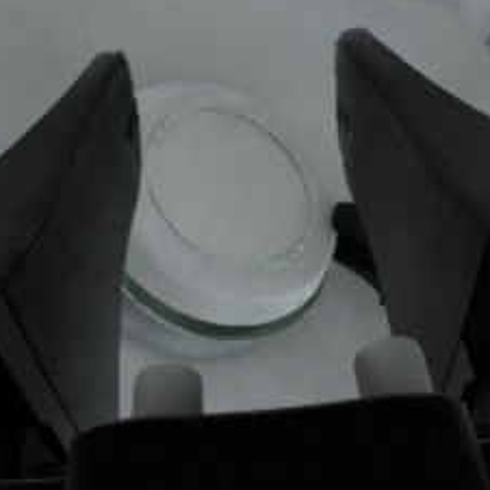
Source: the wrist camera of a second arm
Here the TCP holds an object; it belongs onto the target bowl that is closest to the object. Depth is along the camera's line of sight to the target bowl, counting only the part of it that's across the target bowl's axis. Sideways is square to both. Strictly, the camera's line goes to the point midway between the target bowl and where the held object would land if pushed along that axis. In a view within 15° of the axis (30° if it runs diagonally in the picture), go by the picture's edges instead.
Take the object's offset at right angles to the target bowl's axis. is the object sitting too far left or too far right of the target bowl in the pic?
too far left

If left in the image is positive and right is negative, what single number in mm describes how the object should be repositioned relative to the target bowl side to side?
-9.3 mm

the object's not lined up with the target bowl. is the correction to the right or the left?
to the right
